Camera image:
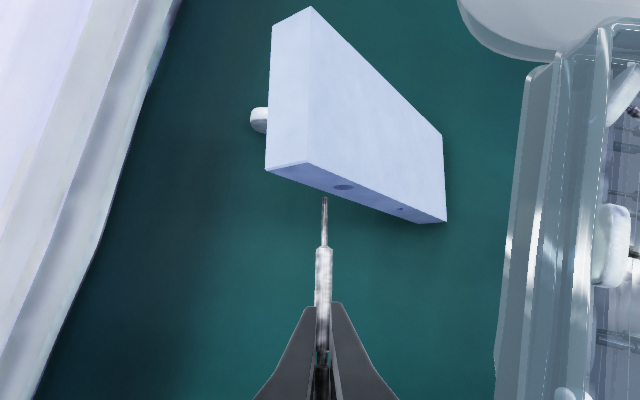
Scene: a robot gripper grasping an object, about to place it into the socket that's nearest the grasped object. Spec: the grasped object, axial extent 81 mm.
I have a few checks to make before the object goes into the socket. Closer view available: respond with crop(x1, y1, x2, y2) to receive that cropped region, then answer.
crop(260, 150, 370, 260)
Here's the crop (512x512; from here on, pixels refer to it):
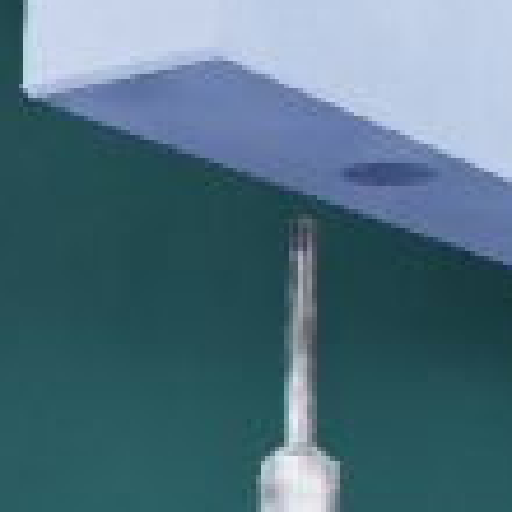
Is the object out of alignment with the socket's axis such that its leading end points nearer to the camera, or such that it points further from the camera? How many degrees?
8° further
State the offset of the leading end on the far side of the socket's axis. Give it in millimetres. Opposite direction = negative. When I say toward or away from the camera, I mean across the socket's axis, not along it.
+2
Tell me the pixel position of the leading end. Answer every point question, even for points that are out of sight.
(303, 220)
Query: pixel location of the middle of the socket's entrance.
(389, 174)
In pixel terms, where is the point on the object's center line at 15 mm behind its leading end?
(299, 410)
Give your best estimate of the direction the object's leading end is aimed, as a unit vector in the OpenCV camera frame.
[0.02, -0.94, 0.34]
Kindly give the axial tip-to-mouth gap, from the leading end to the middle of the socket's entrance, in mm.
3
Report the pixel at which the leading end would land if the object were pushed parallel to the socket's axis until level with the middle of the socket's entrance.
(303, 180)
